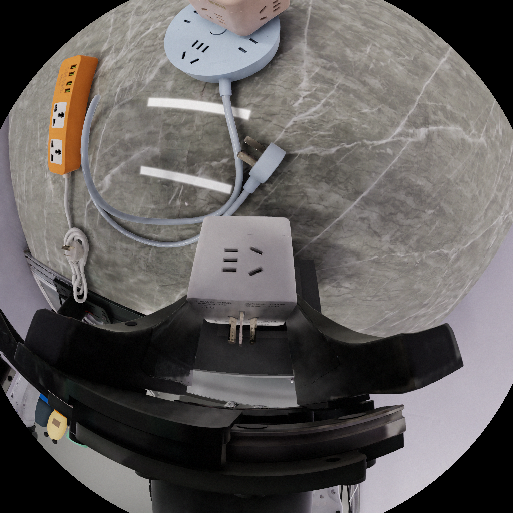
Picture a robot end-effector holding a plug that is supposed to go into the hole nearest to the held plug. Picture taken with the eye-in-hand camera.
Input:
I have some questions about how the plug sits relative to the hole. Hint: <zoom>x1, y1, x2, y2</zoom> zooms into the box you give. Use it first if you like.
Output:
<zoom>170, 190, 330, 350</zoom>
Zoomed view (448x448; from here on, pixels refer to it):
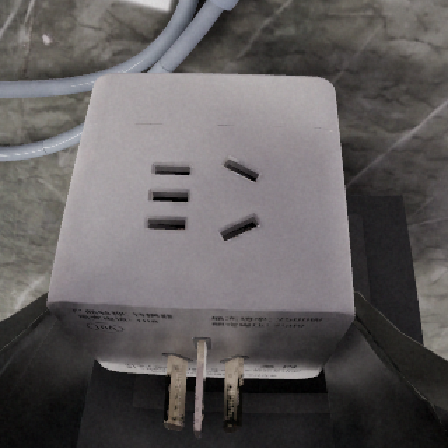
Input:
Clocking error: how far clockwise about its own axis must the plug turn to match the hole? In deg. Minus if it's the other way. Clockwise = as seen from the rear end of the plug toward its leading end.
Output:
0
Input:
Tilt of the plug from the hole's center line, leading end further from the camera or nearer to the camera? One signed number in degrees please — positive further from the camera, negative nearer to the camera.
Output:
6
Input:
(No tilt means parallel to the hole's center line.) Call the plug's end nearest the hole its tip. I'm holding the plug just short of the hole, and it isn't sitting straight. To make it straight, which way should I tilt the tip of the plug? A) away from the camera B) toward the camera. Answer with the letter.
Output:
B
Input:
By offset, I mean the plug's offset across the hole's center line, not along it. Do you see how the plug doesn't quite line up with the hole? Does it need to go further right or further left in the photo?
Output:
It needs to go further right.
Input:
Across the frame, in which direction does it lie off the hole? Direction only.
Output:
left
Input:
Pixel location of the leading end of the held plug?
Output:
(214, 282)
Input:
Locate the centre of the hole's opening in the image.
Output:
(257, 304)
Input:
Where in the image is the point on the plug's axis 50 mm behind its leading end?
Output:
(206, 199)
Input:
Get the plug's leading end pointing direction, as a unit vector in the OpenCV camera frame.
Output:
[-0.01, 0.52, 0.85]
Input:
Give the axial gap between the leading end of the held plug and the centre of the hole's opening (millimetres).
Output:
16 mm
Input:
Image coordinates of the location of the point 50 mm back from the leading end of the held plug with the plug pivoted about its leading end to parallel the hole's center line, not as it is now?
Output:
(196, 179)
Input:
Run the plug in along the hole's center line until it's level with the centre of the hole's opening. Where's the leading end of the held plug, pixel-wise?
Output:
(218, 305)
